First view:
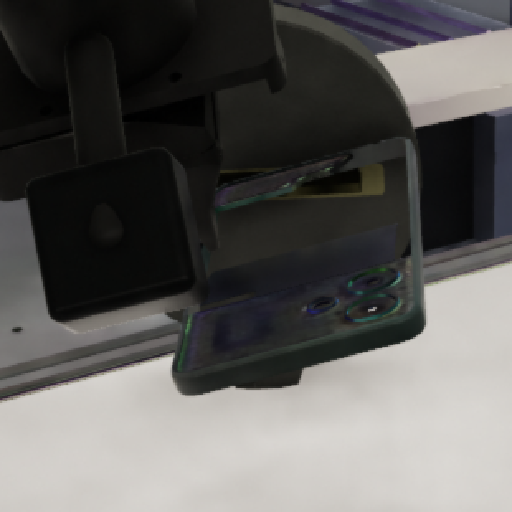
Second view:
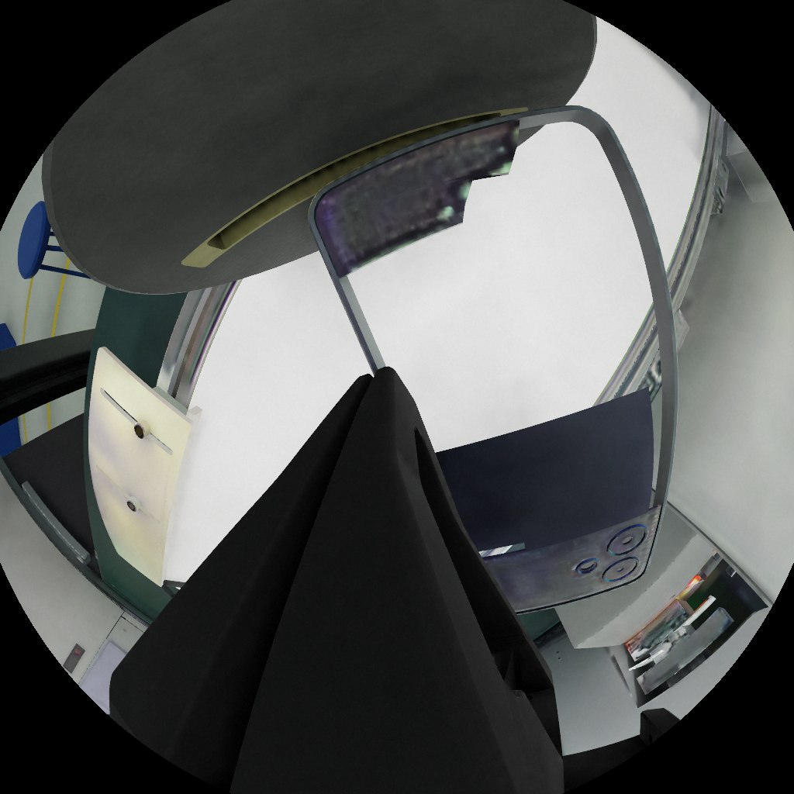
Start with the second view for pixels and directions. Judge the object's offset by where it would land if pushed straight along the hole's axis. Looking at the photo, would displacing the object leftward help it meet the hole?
Yes
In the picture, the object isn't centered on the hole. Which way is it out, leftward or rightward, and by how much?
Rightward, 23.0 mm
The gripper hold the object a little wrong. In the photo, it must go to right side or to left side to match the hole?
Left side
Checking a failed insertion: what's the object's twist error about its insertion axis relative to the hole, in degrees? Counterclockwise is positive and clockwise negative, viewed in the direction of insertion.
14°
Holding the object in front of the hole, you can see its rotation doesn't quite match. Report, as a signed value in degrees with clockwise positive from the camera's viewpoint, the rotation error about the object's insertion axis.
-14 degrees
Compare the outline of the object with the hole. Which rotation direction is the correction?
Clockwise
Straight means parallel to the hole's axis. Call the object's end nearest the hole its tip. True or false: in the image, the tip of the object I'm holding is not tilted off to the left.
True
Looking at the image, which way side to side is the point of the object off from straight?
Right
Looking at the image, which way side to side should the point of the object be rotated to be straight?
Left
